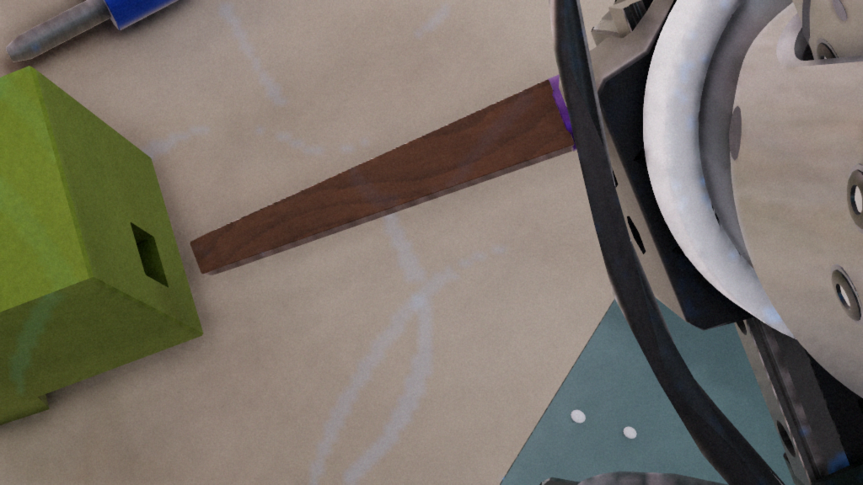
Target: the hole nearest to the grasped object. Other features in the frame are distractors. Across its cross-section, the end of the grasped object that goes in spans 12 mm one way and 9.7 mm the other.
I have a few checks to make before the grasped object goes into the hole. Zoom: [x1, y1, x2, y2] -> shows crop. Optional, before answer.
[130, 130, 460, 460]
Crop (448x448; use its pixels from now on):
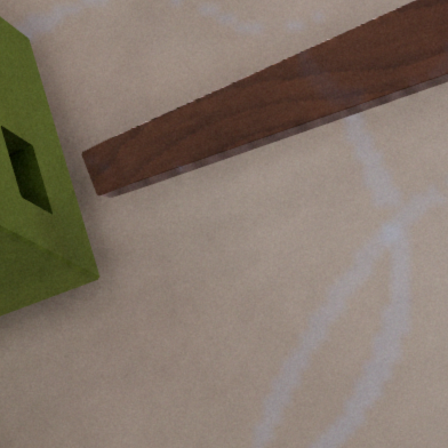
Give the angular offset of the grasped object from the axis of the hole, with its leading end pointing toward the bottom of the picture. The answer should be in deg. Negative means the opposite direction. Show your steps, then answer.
Leading end at (95, 175)
50 mm back along its center line: (425, 44)
If it were straight, that would be at (426, 50)
The difference has a component of 6.5 px toward the top of the picture
At about 7.18 px/mm, that's 6.5 / 7.18 = 0.9 mm
Its back end leans asin(0.9 / 50) = 1° that way, so its leading end points toward the bottom of the picture
Answer: 1
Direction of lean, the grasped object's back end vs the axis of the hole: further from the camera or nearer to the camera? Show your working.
Leading end at (95, 175)
50 mm back along its center line: (425, 44)
If it were straight, that would be at (426, 50)
The difference has a component of 1.4 px further from the camera
At about 0.52 px/mm, that's 1.4 / 0.52 = 2.7 mm
Its back end leans asin(2.7 / 50) = 3° that way, so its leading end points nearer to the camera
Answer: Further
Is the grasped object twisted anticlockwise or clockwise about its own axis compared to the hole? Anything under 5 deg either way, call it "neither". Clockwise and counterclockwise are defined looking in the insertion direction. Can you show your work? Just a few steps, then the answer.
Across its leading end, its midline runs from (87, 153) to (104, 197)
Matched to the hole, that would run from (88, 154) to (102, 197)
So it's rolled about 12° anticlockwise
Answer: Anticlockwise
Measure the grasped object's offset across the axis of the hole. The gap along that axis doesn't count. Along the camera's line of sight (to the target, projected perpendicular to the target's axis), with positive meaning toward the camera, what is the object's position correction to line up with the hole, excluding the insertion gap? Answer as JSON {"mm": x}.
{"mm": -4.3}
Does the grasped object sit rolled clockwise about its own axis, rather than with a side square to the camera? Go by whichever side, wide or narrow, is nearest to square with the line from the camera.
Yes
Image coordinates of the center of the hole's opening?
(27, 170)
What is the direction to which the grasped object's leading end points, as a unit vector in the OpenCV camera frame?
[-0.93, 0.37, 0.04]
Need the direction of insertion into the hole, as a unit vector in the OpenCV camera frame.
[-0.93, 0.35, 0.10]
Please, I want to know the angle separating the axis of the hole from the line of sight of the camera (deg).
75 deg
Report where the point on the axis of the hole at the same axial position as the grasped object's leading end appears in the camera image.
(91, 146)
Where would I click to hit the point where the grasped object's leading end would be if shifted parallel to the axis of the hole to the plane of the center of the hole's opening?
(30, 200)
